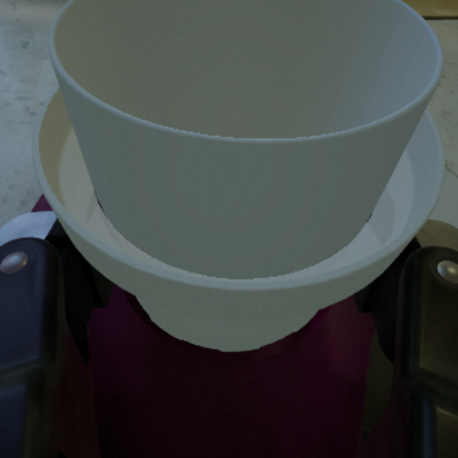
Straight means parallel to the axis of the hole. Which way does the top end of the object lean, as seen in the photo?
Left
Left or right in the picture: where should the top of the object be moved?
Right
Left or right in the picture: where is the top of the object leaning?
Left
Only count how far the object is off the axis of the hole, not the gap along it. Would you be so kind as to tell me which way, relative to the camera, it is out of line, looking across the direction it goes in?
Toward the camera
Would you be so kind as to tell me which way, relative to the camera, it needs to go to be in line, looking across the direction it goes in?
Away from the camera
